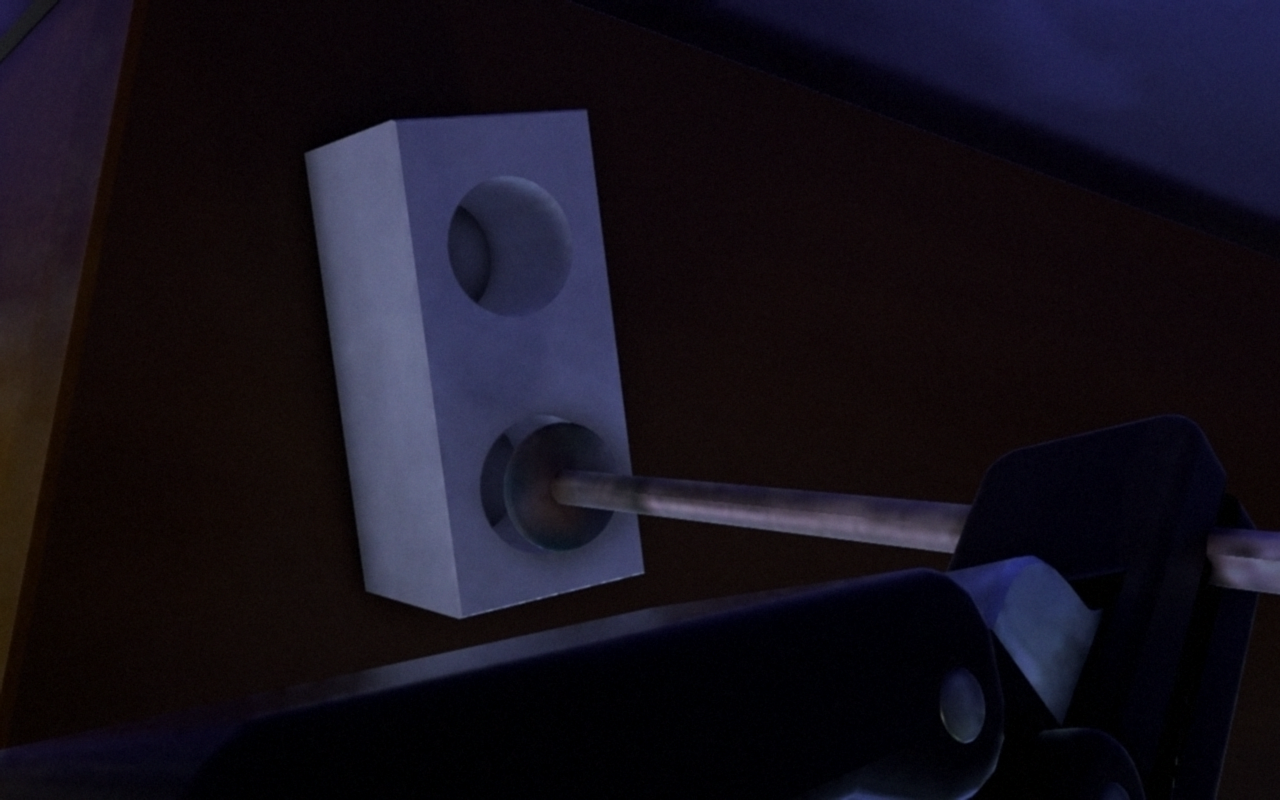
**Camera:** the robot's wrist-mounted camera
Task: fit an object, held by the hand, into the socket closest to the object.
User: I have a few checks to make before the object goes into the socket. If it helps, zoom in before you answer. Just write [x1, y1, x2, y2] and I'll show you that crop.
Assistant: [390, 90, 980, 680]
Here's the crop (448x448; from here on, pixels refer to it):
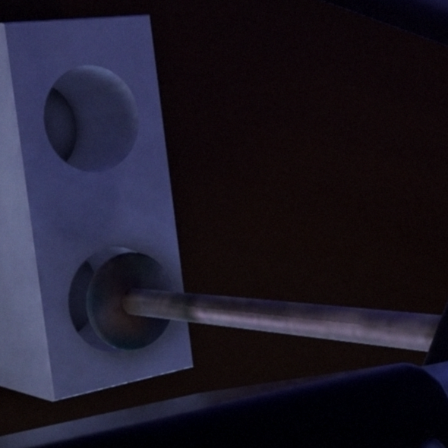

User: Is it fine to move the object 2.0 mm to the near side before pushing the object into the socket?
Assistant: No. That move goes the wrong way. Shift the object 2.0 mm to the far side. Then push it straight in.
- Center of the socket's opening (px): (115, 299)
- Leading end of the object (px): (128, 300)
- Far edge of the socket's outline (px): (161, 304)
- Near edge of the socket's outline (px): (68, 294)
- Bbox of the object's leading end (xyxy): [85, 252, 169, 349]
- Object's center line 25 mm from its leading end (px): (200, 308)
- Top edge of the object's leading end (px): (134, 252)
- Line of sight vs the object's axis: 30°
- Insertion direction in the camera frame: [-0.53, -0.01, 0.85]
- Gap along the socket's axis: 8.8 mm
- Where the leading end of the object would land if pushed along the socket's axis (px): (107, 298)
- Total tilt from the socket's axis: 1°
